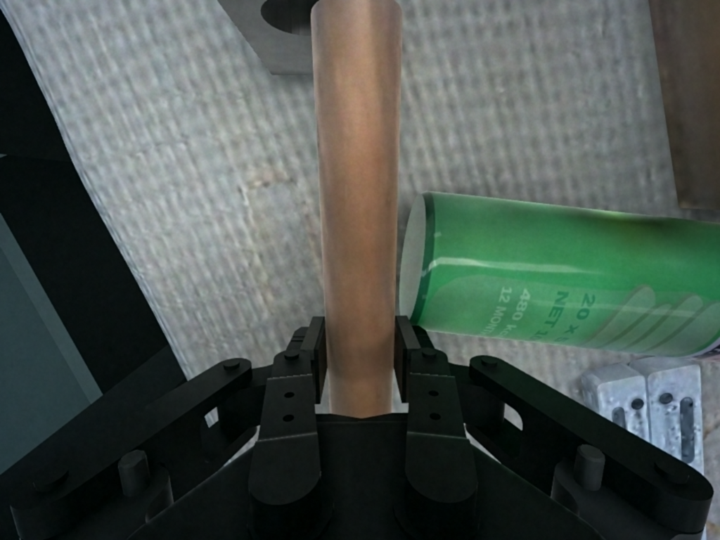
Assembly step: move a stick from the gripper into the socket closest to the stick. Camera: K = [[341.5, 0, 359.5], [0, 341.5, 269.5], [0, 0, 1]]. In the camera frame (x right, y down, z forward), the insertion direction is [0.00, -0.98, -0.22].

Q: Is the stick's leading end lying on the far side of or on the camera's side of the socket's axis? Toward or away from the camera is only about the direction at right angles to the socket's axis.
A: camera's side
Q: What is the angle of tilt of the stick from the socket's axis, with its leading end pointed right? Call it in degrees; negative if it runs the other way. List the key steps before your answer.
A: Leading end at [356, 9]
50 mm back along its center line: [358, 169]
If it were straight, that would be at [356, 169]
The difference has a component of 2.9 px right
At about 2.74 px/mm, that's 2.9 / 2.74 = 1.1 mm
Its rear end leans asin(1.1 / 50) = 1° that way, so its leading end points left
=> -1
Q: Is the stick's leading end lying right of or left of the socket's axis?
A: right
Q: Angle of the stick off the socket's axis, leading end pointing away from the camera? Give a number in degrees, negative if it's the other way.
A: -7
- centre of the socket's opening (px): [305, 16]
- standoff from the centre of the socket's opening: 3.1 mm
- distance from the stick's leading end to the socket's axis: 22.2 mm
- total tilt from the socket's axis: 7 deg
